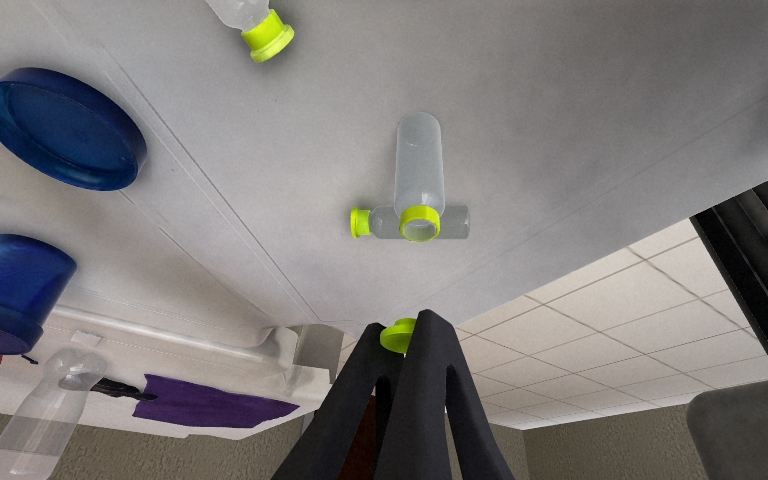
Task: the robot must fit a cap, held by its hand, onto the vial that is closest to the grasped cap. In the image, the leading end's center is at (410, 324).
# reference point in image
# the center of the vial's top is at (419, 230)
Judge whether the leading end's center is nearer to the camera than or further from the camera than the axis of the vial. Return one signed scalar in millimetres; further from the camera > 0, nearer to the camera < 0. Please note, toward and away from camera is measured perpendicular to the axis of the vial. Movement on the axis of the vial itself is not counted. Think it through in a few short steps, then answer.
Leading end at (410, 324), vial at (419, 230)
Gap along the axis ≈ 33.2 mm
Pushed straight on, it lands at (411, 239)
Its miss has a component of 8.2 px further from the camera
Scale that way ≈ 1.71 px/mm
Offset = 8.2 / 1.71 = 4.8 mm
Answer: 4.8

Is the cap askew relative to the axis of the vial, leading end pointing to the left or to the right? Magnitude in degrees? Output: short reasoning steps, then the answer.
Leading end at (410, 324)
10 mm back along its center line: (408, 356)
If it were straight, that would be at (409, 355)
The difference has a component of 0.6 px to the left
At about 3.41 px/mm, that's 0.6 / 3.41 = 0.2 mm
Its back end leans asin(0.2 / 10) = 1° that way, so its leading end points to the right
Answer: right, 1°

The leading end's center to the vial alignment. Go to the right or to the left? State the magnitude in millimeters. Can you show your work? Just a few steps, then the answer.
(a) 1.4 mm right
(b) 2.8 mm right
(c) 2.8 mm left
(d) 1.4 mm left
Leading end at (410, 324), vial at (419, 230)
Gap along the axis ≈ 33.2 mm
Pushed straight on, it lands at (411, 239)
Its miss has a component of 7.8 px to the left
Scale that way ≈ 2.8 px/mm
Offset = 7.8 / 2.8 = 2.8 mm
Answer: b

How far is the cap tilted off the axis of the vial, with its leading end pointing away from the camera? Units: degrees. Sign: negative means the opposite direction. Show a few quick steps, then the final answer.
Leading end at (410, 324)
10 mm back along its center line: (408, 356)
If it were straight, that would be at (409, 355)
The difference has a component of 0.2 px further from the camera
At about 1.21 px/mm, that's 0.2 / 1.21 = 0.2 mm
Its back end leans asin(0.2 / 10) = 1° that way, so its leading end points nearer to the camera
Answer: -1
